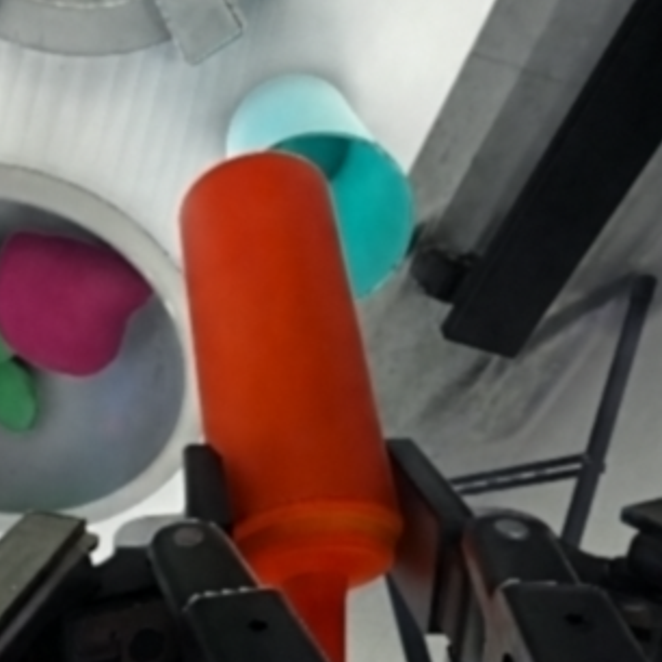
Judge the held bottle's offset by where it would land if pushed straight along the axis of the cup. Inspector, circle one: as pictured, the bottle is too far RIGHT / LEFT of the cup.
Left
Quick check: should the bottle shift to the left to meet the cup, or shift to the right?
It should shift to the right.
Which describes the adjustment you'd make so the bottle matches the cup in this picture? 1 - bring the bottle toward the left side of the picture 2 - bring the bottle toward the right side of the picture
2
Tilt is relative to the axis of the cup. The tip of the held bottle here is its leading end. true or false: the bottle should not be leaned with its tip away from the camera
false
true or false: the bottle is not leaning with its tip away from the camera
true
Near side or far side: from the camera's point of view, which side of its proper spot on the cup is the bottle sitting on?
Near side
